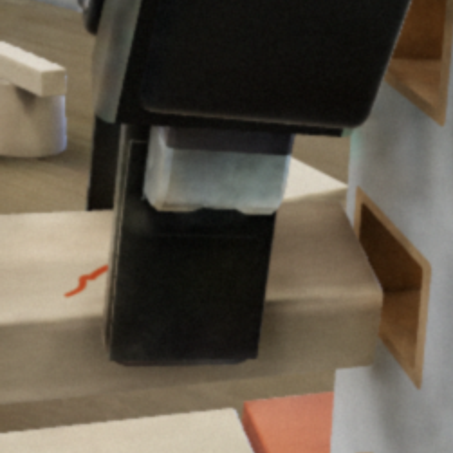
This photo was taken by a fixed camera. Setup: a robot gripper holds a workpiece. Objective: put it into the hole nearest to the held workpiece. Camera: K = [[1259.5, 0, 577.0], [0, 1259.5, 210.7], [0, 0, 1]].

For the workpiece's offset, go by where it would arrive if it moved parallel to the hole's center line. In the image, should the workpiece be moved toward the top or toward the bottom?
Bottom
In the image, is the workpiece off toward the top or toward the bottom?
Top
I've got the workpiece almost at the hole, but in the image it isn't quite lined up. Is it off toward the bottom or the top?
top
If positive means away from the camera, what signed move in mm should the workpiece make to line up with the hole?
-6.7 mm
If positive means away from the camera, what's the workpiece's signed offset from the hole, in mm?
+6.7 mm
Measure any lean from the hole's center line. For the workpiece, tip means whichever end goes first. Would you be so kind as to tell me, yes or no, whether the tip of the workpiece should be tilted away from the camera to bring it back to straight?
Yes
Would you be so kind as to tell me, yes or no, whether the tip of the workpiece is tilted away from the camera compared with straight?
No
